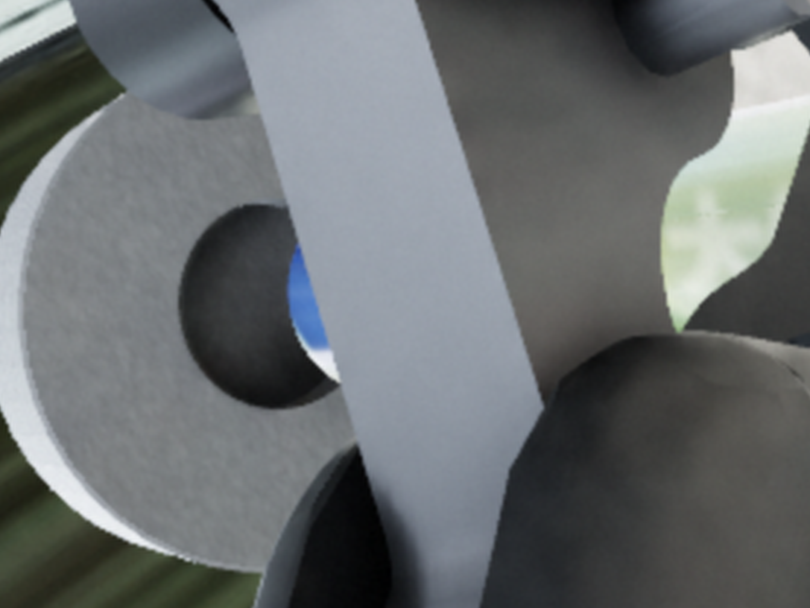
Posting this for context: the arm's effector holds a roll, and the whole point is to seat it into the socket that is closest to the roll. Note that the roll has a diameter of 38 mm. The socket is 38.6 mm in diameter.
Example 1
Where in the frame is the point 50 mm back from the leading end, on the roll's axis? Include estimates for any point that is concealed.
[511, 280]

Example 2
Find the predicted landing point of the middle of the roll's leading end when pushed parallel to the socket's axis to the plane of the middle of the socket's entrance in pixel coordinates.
[369, 291]

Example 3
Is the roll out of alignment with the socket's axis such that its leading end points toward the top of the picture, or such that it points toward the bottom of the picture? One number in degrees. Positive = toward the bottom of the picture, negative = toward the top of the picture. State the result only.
-2

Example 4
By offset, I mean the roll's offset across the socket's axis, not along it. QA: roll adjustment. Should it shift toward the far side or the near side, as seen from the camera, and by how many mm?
Near side, 18.0 mm

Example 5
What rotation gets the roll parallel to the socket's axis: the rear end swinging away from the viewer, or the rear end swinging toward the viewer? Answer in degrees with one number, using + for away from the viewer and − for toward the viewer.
-1

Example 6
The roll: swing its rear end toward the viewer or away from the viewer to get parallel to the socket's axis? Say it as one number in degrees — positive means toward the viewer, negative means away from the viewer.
+1

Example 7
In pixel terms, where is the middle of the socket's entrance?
[280, 301]

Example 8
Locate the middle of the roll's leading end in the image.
[379, 290]

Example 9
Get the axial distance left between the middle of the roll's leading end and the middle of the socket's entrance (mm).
5.0 mm

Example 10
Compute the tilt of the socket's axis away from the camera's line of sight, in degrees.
20 degrees
